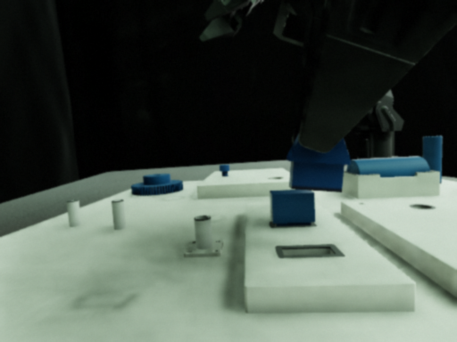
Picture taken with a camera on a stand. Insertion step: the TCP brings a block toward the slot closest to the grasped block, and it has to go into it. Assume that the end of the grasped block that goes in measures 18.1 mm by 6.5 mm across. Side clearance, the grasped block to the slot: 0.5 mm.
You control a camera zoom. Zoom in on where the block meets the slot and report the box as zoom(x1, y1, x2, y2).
zoom(250, 140, 390, 280)
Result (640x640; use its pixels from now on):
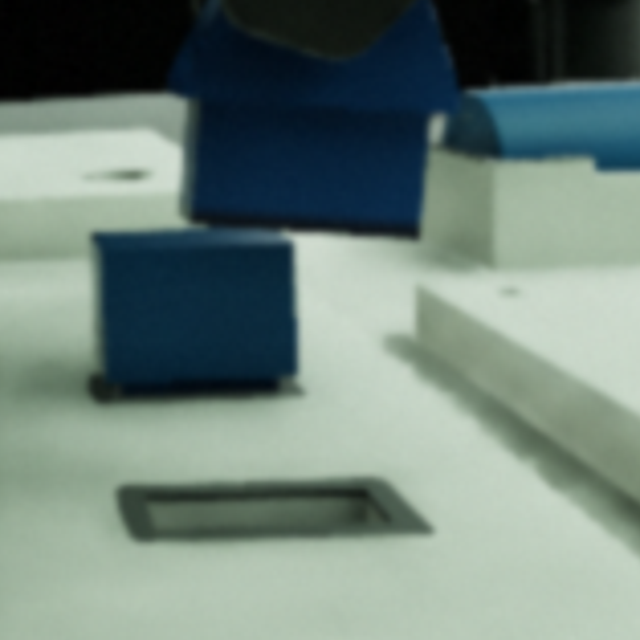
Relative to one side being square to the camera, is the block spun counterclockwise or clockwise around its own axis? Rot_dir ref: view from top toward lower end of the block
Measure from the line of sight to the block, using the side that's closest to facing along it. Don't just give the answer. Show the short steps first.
Across its lower end, its midline runs from [184, 219] to [406, 234]
Square to the camera, that would run from [183, 216] to [412, 238]
So it's rolled about 14° counterclockwise
=> counterclockwise
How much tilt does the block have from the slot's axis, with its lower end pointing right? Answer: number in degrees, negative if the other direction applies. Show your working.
Lower end at [294, 226]
10 mm back along its center line: [304, 106]
If it were straight, that would be at [291, 107]
The difference has a component of 13.4 px right
At about 12.76 px/mm, that's 13.4 / 12.76 = 1.1 mm
Its top leans asin(1.1 / 10) = 6° that way, so its lower end points left
=> -6
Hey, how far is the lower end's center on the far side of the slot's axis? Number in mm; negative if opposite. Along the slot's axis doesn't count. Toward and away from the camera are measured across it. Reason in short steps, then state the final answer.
Lower end at [294, 226], slot at [263, 508]
Gap along the axis ≈ 23.9 mm
Pushed straight in, it lands at [302, 503]
Its miss has a component of 6.6 px away from the camera
Scale that way ≈ 4.61 px/mm
Offset = 6.6 / 4.61 = 1.4 mm
=> 1.4
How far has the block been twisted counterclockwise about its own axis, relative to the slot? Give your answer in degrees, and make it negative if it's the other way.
-1
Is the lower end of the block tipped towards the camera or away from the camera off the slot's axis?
towards
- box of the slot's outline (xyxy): [142, 488, 395, 529]
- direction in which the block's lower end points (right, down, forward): [-0.05, 0.99, 0.09]
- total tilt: 6°
